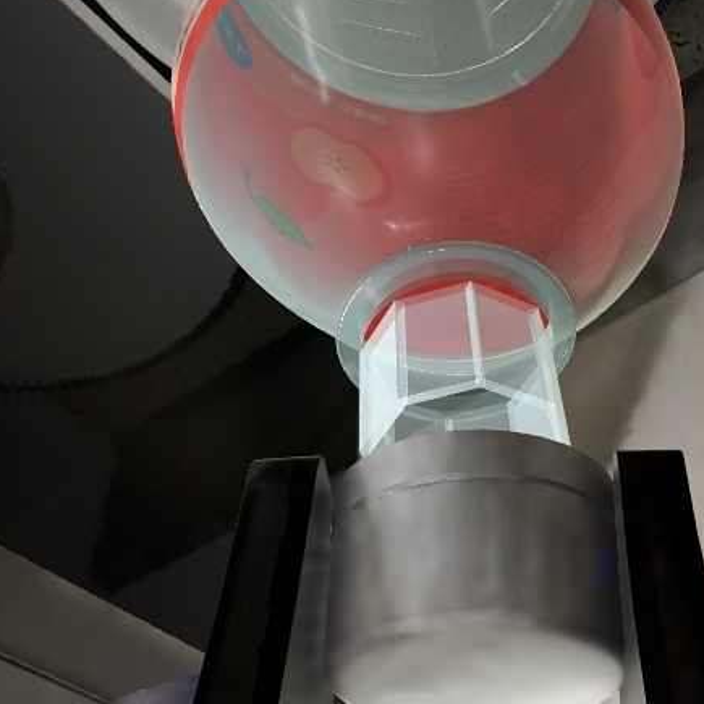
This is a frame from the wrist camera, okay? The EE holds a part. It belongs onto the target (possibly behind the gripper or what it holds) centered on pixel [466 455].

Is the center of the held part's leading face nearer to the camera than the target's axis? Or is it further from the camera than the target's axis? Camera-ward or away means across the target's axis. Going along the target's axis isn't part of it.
nearer
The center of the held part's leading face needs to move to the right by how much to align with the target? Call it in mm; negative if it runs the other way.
-0.4
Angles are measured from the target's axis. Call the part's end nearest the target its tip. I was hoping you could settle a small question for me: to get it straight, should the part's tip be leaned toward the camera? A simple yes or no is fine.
No
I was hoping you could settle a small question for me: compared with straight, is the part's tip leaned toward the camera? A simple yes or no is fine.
Yes
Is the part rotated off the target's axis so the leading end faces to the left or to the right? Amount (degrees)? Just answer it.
4° right
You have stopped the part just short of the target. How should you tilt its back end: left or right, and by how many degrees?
Right, 4°
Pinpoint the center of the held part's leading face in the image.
[474, 502]
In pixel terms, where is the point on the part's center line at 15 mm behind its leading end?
[477, 634]
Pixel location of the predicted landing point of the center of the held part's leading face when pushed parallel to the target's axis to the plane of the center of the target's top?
[468, 437]
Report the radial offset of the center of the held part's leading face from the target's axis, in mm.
3.2
